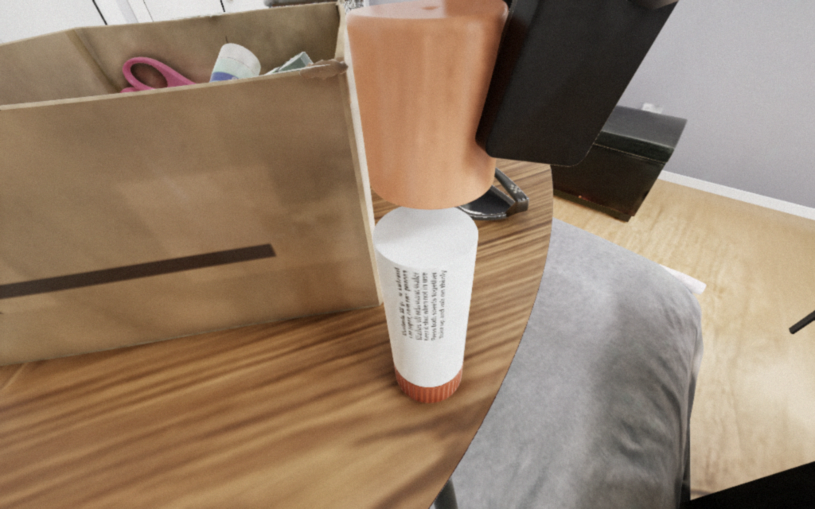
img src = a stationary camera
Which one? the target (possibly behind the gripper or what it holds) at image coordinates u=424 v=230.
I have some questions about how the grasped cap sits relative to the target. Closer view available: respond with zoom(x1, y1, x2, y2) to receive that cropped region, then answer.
zoom(210, 0, 610, 400)
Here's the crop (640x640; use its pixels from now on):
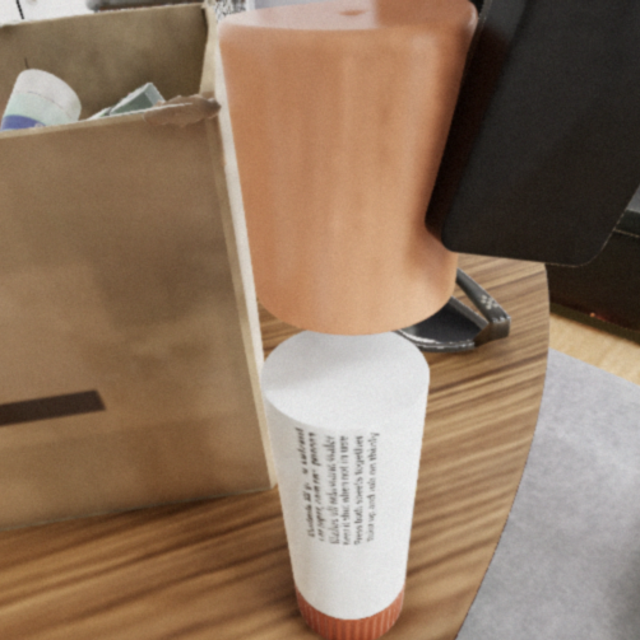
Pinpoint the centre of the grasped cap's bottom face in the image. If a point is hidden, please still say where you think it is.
[353, 279]
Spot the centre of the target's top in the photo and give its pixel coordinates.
[343, 369]
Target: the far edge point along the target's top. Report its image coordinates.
[343, 322]
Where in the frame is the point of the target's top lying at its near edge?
[344, 429]
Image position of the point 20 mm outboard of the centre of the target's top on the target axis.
[340, 250]
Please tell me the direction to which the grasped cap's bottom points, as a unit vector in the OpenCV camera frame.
[0.05, 0.72, 0.69]
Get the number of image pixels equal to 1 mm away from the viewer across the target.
3.9
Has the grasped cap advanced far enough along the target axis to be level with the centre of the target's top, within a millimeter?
no
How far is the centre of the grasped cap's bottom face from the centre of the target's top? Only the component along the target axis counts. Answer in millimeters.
15.3 mm
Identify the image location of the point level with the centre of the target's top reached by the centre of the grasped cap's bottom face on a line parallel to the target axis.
[354, 365]
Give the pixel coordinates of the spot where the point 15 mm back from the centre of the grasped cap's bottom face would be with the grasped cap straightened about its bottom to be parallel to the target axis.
[352, 166]
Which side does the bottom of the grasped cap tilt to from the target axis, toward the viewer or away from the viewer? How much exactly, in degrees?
1.1 degrees away
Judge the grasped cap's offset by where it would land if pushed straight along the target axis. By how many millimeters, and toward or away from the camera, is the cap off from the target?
0.9 mm away from the camera.
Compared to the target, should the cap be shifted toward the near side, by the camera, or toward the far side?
Toward the near side, 0.9 mm.
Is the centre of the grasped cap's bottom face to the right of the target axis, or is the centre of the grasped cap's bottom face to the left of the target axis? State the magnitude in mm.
1.7 mm right
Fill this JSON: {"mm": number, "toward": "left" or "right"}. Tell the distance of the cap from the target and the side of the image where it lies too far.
{"mm": 1.7, "toward": "right"}
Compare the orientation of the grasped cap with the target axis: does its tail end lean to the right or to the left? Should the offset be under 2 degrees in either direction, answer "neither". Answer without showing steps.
neither
